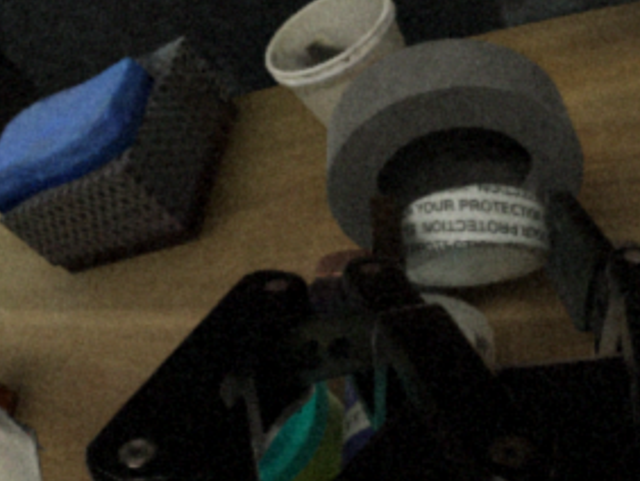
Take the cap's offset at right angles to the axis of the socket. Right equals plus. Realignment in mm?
-2.3 mm

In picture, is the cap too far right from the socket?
Yes

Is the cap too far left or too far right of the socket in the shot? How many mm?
Right, 2.3 mm

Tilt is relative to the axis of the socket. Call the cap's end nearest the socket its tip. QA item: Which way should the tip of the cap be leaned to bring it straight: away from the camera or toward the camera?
The tip should be leaned 21° away from the camera.

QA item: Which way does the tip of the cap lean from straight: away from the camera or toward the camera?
The tip leans 21° toward the camera.

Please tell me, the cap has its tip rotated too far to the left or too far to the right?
Too far to the right.

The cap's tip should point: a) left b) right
a
